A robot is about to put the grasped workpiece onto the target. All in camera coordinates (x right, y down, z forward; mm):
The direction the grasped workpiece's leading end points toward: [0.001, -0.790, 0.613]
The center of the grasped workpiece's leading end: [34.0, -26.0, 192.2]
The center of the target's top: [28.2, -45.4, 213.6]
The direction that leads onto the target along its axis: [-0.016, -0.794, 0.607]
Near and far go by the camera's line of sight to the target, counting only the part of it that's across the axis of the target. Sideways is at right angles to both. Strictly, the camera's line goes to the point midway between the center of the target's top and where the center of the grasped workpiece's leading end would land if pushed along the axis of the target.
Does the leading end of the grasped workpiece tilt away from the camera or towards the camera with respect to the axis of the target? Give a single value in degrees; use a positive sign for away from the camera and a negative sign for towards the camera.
0.6
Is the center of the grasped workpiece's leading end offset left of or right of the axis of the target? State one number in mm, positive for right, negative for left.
6.4
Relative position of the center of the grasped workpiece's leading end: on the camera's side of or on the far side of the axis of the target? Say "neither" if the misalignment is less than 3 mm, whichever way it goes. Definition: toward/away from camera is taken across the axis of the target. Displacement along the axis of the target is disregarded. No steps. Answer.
Camera's side
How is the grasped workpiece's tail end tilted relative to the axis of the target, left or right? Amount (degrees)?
0.8° left
